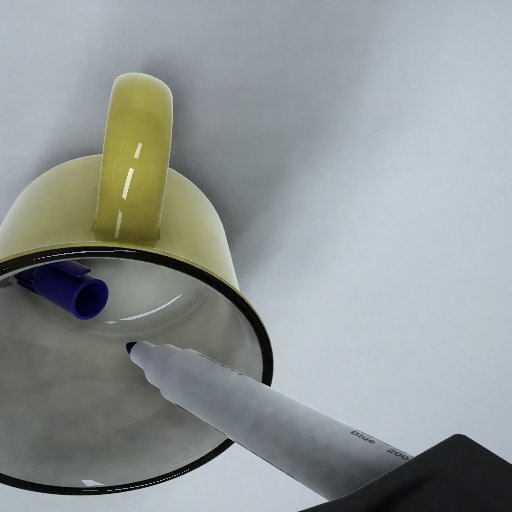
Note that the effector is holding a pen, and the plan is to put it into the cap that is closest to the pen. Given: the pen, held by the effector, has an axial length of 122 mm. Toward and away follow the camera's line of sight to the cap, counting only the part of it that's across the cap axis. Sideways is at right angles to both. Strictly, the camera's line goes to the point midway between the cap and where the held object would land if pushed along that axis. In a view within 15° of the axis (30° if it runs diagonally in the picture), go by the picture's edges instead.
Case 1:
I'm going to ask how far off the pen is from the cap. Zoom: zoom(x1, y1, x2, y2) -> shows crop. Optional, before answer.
zoom(20, 220, 230, 430)
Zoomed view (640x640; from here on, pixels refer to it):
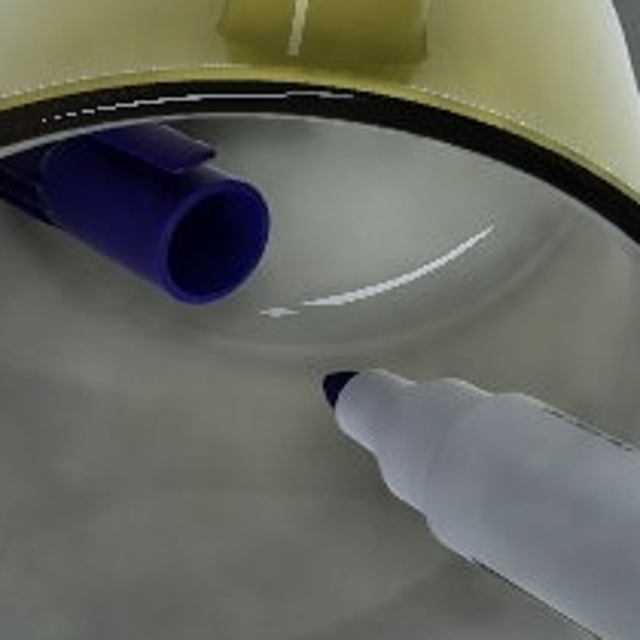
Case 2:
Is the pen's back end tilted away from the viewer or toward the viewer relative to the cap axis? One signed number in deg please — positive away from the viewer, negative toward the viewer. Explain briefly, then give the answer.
If it were straight, the pen would be seen about 50° from end-on
It's seen about 37° from end-on
Its back end leans 50 - 37 = 13° toward the viewer, so its leading end points away from the viewer
Answer: -13
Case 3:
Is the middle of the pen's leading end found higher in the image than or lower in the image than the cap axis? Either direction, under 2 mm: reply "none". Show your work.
Leading end at [327, 381], cap at [216, 243]
Gap along the axis ≈ 25.6 mm
Pushed straight in, it lands at [181, 296]
Its miss has a component of 64.2 px toward the bottom of the picture
Scale that way ≈ 8.86 px/mm
Offset = 64.2 / 8.86 = 7.2 mm
Answer: Lower
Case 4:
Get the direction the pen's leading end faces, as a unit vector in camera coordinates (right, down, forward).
[-0.73, -0.16, 0.66]
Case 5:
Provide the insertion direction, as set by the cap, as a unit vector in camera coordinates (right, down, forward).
[-0.82, -0.29, 0.50]
